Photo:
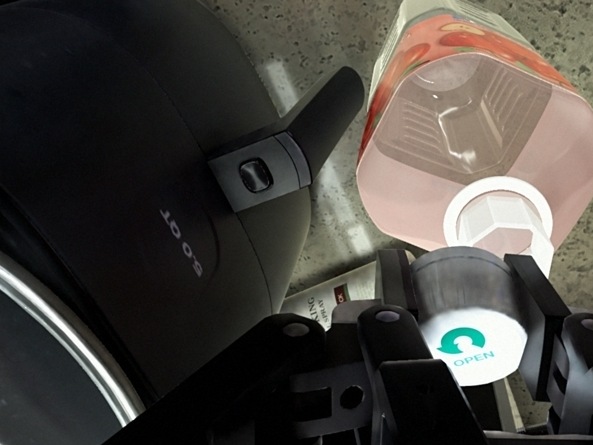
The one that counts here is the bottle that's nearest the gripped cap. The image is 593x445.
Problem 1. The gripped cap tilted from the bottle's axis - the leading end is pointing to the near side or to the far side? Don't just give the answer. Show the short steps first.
If it were straight, the gripped cap would be seen about 34° from end-on
It's seen about 46° from end-on
Its rear end leans 46 - 34 = 12° to the far side, so its leading end points to the near side
=> Near side

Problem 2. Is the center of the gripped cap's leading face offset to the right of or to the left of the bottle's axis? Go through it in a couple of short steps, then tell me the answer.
Leading end at (455, 288), bottle at (508, 261)
Gap along the axis ≈ 6.6 mm
Pushed straight on, it lands at (453, 275)
Its miss has a component of 56.5 px left
Scale that way ≈ 3.63 px/mm
Offset = 56.5 / 3.63 = 15.6 mm
=> Left
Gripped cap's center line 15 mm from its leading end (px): (462, 331)
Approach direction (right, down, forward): [0.07, -0.40, 0.91]
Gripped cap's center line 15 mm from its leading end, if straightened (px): (461, 322)
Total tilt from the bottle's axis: 12 degrees
